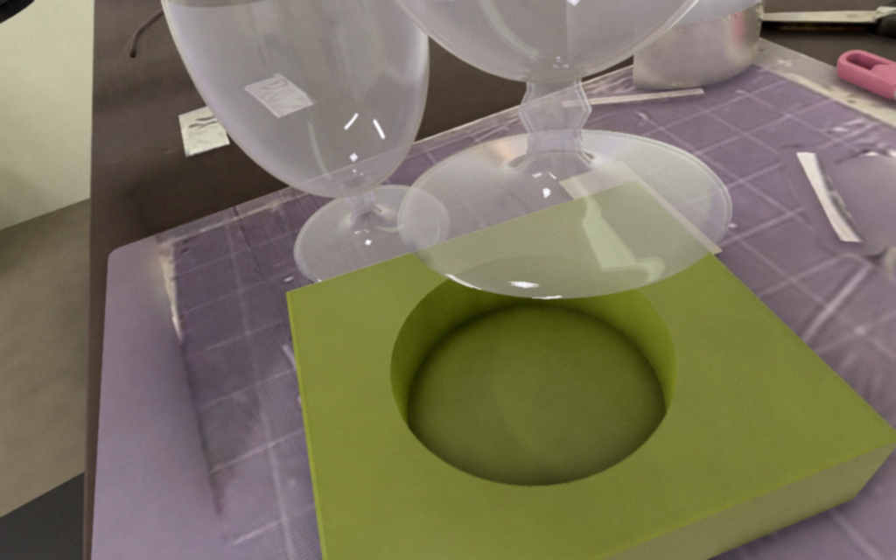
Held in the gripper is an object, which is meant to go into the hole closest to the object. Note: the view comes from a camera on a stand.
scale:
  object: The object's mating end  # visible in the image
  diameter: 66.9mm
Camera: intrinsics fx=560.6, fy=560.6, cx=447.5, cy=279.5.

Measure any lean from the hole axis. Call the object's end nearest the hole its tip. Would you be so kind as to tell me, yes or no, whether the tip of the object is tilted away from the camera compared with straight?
No

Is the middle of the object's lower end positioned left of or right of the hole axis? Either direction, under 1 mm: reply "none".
right

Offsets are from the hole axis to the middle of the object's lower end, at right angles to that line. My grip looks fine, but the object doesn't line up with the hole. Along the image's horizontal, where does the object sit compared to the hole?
To the right of it.

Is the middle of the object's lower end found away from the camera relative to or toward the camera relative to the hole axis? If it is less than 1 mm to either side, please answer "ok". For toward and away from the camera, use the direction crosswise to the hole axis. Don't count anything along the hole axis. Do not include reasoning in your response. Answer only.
away

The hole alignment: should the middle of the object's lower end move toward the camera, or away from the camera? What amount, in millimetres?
toward, 6 mm

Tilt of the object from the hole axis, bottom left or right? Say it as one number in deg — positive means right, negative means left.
-1

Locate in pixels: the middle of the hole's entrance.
(527, 350)

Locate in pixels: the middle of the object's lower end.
(555, 200)

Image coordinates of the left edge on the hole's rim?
(391, 355)

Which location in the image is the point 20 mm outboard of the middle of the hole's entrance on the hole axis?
(522, 298)

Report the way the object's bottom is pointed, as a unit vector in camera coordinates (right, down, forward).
[0.12, 0.79, 0.60]

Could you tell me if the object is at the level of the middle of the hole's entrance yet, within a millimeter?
no

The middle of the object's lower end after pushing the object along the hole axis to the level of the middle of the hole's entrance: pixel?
(558, 332)

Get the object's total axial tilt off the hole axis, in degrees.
8°
